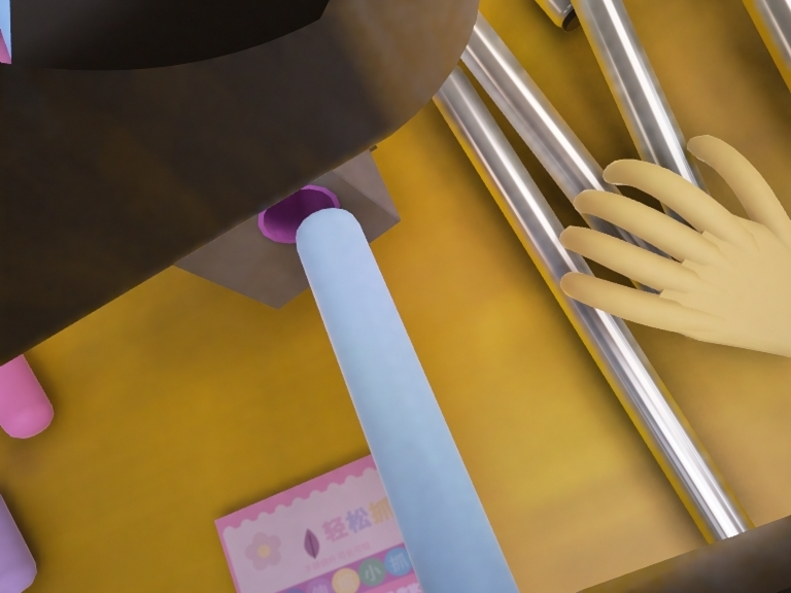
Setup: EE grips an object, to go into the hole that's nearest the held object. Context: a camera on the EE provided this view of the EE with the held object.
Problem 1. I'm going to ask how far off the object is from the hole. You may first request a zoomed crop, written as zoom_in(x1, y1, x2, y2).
zoom_in(150, 170, 450, 470)
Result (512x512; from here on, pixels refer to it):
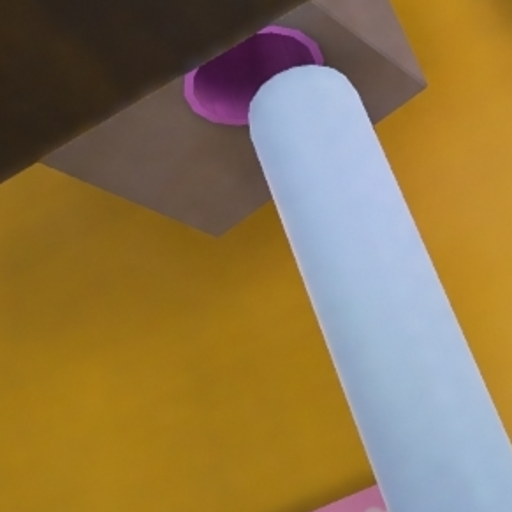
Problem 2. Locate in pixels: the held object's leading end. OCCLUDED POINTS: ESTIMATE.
x=297, y=95
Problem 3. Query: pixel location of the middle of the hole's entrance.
x=254, y=77
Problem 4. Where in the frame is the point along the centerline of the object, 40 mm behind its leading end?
x=426, y=418
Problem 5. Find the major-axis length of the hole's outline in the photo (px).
124 px
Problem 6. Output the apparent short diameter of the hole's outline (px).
81 px
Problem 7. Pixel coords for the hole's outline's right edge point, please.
x=314, y=57
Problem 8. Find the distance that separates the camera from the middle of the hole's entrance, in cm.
12.8 cm
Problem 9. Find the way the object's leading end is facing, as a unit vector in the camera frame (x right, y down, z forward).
[-0.36, -0.81, 0.46]
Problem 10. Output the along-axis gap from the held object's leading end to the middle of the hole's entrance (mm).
4 mm
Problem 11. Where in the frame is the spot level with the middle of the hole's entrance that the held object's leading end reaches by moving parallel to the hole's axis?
x=287, y=68
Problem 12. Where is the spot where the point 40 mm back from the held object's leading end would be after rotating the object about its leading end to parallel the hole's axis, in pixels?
x=414, y=413
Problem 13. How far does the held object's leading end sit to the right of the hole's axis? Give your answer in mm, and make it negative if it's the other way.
4
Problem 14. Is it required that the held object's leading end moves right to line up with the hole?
No
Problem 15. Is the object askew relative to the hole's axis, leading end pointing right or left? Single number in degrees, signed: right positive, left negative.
-1
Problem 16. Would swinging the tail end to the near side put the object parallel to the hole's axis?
Yes
